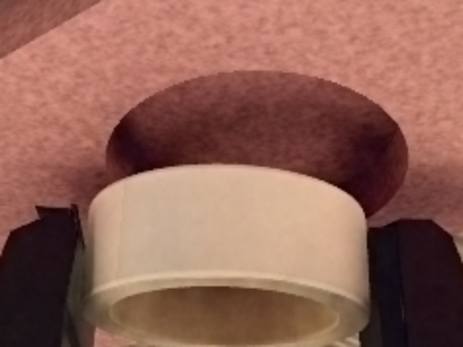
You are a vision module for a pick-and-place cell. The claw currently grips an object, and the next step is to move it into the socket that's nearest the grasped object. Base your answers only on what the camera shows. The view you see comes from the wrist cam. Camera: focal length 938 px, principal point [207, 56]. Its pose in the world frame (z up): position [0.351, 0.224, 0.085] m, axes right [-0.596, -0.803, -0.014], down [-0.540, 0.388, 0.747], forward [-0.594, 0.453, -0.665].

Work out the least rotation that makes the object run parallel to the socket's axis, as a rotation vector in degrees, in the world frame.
[8, 9, 0]
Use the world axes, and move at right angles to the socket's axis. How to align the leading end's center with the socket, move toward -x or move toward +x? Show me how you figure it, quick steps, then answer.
Move to the right ≈ 4.4 mm, along [-0.57, -0.82, 0.00]
Move away from the viewer ≈ -4.5 mm, along [-0.82, 0.57, 0.00]
x: 4.4 × -0.57 + -4.5 × -0.82 = 1.2 mm
Answer: +x
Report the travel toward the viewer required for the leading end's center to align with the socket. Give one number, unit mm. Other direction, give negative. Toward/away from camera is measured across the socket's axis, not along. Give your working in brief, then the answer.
Leading end at [226, 217], socket at [256, 169]
Gap along the axis ≈ 5.5 mm
Pushed straight in, it lands at [226, 186]
Its miss has a component of 17.0 px away from the viewer
Scale that way ≈ 3.8 px/mm
Offset = 17.0 / 3.8 = 4.5 mm
Answer: +4.5
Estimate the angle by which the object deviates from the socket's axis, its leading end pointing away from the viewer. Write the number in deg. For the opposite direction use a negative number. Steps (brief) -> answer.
If it were straight, the object would be seen about 58° from end-on
It's seen about 69° from end-on
Its back end leans 69 - 58 = 11° away from the viewer, so its leading end points toward the viewer
Answer: -11
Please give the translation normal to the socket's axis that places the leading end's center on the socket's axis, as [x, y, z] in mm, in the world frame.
[1.2, -6.2, 0.0]
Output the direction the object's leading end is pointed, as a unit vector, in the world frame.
[0.15, -0.13, -0.98]
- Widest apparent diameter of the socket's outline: 304 px
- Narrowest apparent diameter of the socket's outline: 175 px
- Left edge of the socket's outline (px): [105, 170]
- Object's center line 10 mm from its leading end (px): [225, 284]
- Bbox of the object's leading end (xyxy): [89, 161, 364, 260]
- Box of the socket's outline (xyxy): [105, 71, 408, 246]
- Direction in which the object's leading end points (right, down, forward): [0.03, -0.86, 0.50]
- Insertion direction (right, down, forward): [0.01, -0.75, 0.66]
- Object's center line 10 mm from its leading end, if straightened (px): [226, 278]
